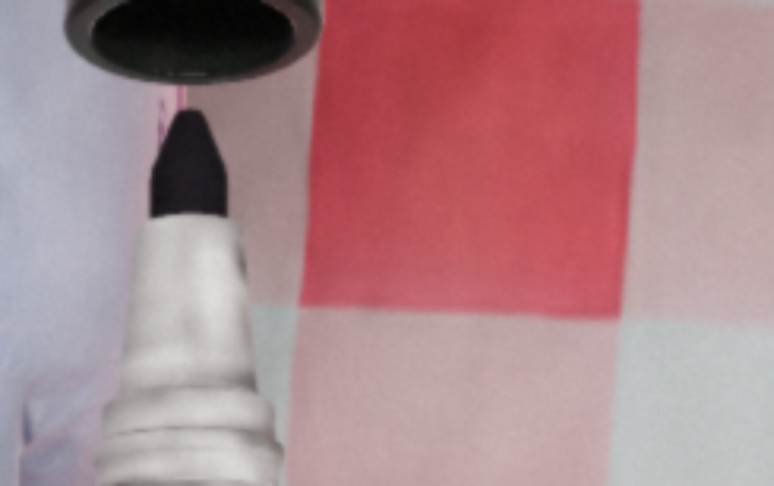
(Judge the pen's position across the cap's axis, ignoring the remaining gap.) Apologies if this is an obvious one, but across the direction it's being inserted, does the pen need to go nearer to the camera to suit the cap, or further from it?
nearer

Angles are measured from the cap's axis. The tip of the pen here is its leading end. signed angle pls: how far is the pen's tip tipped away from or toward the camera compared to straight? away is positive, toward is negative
-2°
